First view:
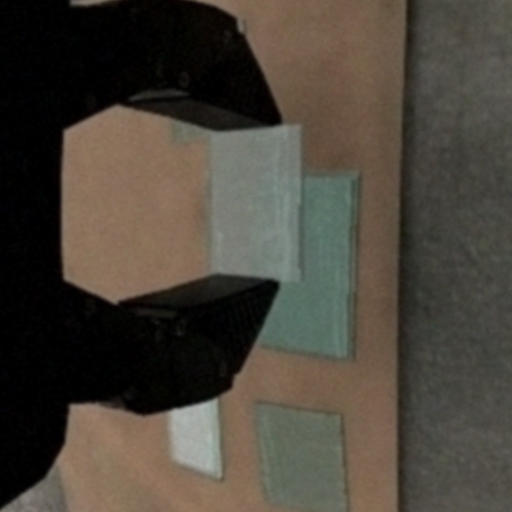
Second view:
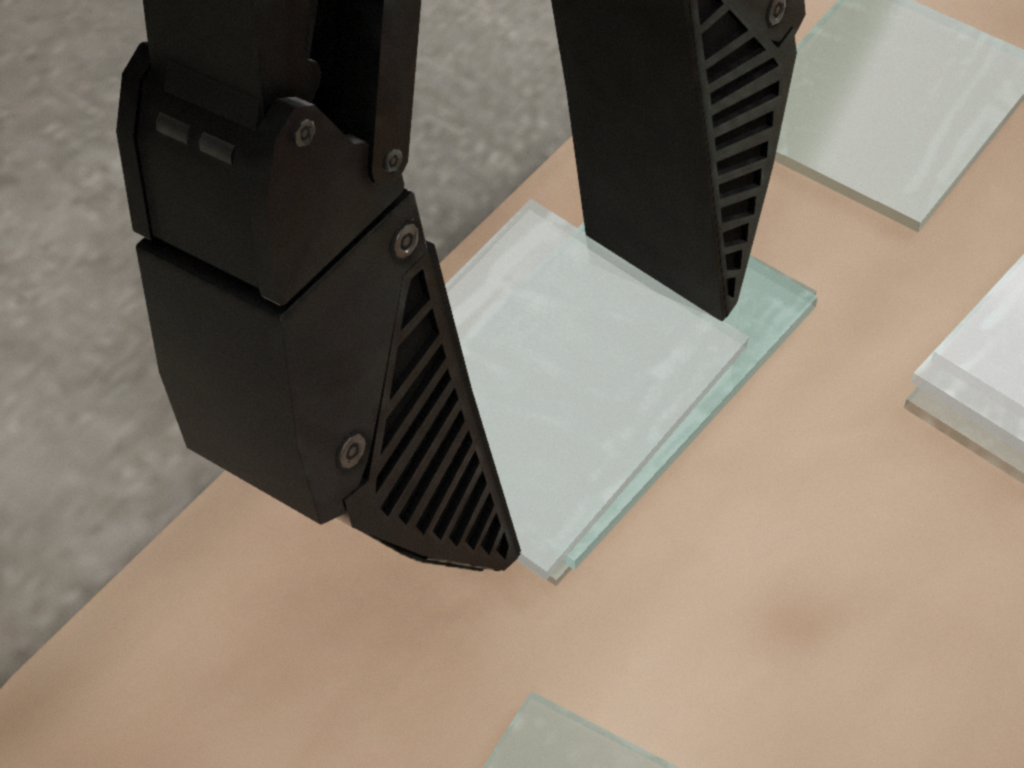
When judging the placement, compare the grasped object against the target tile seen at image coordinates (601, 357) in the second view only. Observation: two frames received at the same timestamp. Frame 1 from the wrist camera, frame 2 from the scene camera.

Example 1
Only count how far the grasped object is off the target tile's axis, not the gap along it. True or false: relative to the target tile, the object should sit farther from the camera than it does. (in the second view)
True
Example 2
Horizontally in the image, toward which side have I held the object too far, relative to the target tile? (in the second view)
The left.
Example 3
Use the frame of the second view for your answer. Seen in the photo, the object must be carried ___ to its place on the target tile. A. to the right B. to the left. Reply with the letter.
A
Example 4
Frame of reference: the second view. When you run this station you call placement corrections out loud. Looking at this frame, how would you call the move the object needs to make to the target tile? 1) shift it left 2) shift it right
2
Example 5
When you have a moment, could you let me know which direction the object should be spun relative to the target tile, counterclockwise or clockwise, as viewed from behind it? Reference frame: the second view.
Clockwise
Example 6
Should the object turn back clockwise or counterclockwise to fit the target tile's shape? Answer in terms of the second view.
clockwise
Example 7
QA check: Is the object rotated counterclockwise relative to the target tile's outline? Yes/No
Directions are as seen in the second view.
Yes
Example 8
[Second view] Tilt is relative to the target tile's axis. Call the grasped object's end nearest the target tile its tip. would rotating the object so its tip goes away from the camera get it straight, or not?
no
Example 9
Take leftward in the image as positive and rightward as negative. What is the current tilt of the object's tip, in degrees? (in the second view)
4°
